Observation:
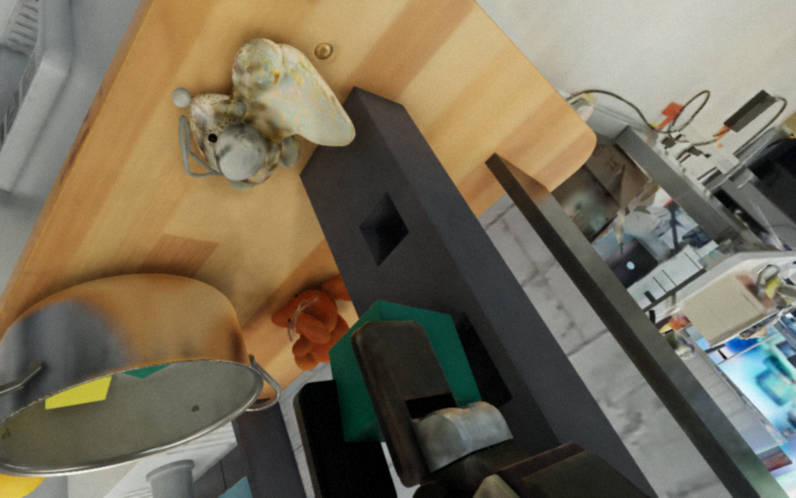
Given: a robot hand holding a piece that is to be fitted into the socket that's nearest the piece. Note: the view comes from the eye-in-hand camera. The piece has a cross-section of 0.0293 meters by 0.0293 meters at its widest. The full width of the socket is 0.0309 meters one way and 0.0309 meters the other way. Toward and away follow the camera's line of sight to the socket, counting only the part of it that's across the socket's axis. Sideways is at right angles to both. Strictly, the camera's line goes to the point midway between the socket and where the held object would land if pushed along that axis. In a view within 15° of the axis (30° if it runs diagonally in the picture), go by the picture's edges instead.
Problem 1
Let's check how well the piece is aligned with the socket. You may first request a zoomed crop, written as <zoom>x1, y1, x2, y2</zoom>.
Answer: <zoom>300, 238, 560, 498</zoom>
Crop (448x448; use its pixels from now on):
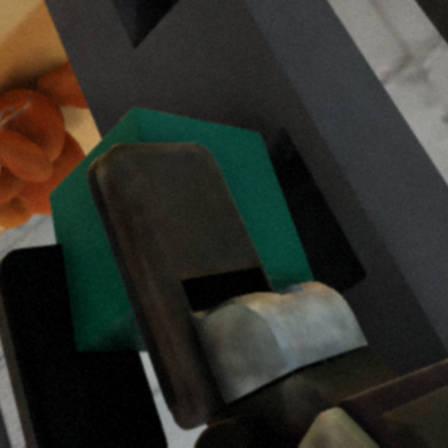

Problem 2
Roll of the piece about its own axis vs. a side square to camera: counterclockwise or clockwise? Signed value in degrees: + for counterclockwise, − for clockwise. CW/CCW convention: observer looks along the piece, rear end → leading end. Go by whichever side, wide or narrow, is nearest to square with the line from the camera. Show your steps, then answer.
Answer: Across its leading end, its midline runs from (214,171) to (259,318)
Square to the camera, that would run from (240,160) to (230,324)
So it's rolled about 31° counterclockwise
Answer: 31

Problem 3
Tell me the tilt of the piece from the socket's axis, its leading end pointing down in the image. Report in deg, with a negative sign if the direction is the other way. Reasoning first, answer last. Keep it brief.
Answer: Leading end at (235,240)
20 mm back along its center line: (148,232)
If it were straight, that would be at (155,256)
The difference has a component of 25.2 px up in the image
At about 6.16 px/mm, that's 25.2 / 6.16 = 4.1 mm
Its rear end leans asin(4.1 / 20) = 12° that way, so its leading end points down in the image
Answer: 12

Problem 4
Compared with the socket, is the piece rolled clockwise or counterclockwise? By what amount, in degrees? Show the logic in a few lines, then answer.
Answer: Across its leading end, its midline runs from (214,171) to (259,318)
Matched to the socket, that would run from (214,171) to (259,318)
So it's rolled about 0°
Answer: 0°

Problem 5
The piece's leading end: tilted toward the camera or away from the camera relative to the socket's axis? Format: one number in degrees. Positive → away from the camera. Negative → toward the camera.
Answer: -3

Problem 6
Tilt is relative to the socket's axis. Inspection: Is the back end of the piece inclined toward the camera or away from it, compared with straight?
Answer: The back end is inclined 3° away from the camera.

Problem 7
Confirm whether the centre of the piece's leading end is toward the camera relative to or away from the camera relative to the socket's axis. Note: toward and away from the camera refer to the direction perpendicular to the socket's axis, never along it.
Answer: away

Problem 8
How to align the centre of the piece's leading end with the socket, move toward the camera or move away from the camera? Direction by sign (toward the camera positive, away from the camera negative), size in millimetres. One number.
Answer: 0.6

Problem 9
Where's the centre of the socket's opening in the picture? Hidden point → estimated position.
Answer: (269,237)

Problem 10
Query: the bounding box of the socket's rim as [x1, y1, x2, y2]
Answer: [190, 125, 368, 348]

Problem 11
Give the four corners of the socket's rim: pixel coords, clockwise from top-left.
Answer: (190,205), (283,125), (368,276), (256,348)

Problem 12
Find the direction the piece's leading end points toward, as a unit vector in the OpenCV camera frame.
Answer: [0.79, 0.23, 0.57]

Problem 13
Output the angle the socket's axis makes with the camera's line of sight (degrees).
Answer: 40

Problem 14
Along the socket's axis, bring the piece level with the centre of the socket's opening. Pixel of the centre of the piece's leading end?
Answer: (266,234)

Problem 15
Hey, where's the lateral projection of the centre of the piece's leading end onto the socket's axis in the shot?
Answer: (238,243)

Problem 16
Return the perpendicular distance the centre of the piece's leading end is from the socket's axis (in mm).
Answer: 0.9
